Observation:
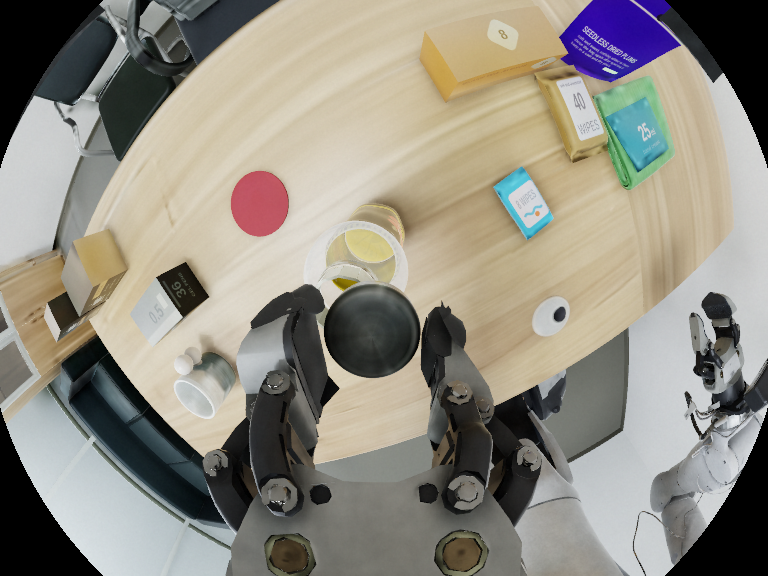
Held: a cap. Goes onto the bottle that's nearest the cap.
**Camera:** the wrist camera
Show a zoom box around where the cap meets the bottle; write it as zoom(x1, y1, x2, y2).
zoom(280, 200, 480, 400)
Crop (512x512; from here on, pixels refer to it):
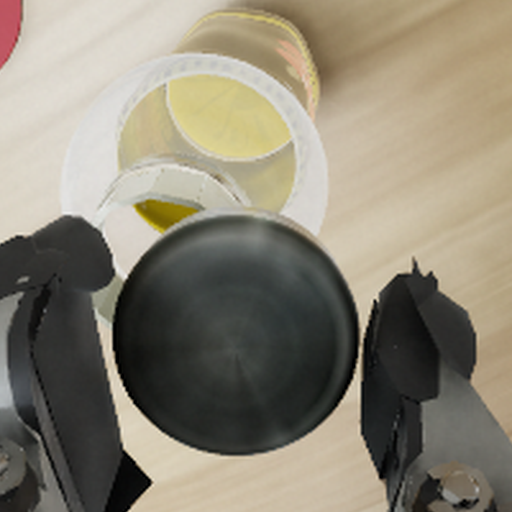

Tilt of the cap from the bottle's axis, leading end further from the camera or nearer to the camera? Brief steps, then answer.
If it were straight, the cap would be seen about 30° from end-on
It's seen about 14° from end-on
Its tail end leans 30 - 14 = 16° nearer to the camera, so its leading end points further from the camera
Answer: further

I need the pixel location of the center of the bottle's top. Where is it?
(159, 276)

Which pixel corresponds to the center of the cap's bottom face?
(238, 317)

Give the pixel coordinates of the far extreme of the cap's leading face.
(207, 417)

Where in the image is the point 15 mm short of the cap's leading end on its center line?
(235, 339)

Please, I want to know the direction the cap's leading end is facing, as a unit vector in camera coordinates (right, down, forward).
[-0.01, -0.12, 0.99]

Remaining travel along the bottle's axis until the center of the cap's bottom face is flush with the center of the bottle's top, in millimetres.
11.2 mm

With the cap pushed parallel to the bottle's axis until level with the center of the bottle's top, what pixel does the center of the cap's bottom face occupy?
(242, 289)

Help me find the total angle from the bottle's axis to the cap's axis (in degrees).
15°
